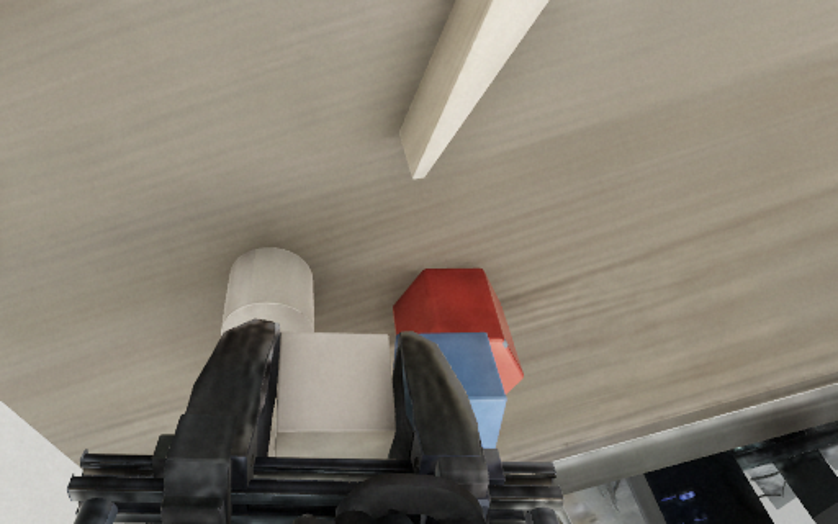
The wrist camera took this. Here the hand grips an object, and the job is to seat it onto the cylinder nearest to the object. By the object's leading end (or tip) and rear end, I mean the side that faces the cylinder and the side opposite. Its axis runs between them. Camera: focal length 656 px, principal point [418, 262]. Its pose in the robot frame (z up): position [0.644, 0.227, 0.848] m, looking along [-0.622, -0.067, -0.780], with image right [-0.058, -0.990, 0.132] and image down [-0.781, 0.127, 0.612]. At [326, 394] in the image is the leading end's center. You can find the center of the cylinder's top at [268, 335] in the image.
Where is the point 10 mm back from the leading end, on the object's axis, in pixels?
[326, 424]
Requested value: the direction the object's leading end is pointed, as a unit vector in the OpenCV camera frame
[-0.10, -0.74, 0.67]
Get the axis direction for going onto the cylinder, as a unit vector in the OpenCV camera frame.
[-0.13, -0.61, 0.78]
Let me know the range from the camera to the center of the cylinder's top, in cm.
22.4 cm
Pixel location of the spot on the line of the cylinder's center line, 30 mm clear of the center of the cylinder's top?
[263, 406]
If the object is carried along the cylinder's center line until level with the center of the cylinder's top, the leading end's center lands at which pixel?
[324, 329]
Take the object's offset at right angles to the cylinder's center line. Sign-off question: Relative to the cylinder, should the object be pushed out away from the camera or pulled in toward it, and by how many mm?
Out away from the camera, 3.0 mm
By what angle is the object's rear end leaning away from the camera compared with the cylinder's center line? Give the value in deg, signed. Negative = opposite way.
9.7
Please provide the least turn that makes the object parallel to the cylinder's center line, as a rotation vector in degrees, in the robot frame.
[2, 9, 0]
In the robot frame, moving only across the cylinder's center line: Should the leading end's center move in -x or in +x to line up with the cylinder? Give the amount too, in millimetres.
0.4 mm +x
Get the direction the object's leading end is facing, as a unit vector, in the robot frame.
[0.16, -0.04, -0.99]
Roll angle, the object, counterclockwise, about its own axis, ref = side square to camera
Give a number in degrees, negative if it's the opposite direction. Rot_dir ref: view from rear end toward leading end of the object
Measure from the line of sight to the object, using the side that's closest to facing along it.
-4.9
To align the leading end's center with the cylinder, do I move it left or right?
Left
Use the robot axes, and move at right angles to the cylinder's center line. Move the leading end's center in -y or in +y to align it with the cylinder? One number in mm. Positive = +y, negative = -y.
18.5
